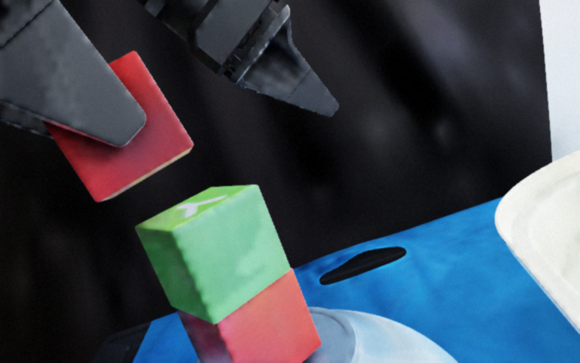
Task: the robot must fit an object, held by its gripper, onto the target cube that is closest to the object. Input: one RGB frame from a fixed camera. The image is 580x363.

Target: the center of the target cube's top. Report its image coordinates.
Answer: (194, 205)

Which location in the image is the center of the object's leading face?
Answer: (149, 174)

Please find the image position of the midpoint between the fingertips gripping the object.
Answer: (132, 146)

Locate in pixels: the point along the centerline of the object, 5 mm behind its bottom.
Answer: (140, 160)

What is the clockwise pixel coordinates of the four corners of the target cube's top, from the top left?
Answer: (132, 226), (210, 186), (258, 183), (172, 230)

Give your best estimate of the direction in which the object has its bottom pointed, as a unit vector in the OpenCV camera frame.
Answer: [0.51, 0.85, 0.13]

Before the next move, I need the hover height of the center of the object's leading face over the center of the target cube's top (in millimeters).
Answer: 13.4 mm

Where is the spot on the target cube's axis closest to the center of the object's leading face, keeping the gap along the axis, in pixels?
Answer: (176, 164)

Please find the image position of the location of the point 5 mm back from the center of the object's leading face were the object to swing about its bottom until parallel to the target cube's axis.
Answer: (142, 158)

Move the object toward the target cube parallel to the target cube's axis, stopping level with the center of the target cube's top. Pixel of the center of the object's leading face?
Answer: (167, 214)

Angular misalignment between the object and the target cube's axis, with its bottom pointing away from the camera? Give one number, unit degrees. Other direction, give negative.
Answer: -8

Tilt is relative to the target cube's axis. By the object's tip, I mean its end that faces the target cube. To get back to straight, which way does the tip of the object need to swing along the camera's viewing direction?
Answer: Away from the camera

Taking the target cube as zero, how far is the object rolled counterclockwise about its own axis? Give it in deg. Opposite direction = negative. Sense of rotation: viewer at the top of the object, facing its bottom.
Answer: -22

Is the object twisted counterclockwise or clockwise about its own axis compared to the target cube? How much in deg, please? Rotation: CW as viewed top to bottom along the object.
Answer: clockwise, 22 degrees

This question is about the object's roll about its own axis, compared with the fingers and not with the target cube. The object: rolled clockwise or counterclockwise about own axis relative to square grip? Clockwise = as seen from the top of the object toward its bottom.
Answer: clockwise

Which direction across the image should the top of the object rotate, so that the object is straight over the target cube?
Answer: Right

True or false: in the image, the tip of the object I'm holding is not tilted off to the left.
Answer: True

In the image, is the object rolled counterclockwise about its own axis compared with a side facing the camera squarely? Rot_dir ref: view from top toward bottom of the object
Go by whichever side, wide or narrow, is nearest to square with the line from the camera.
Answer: no
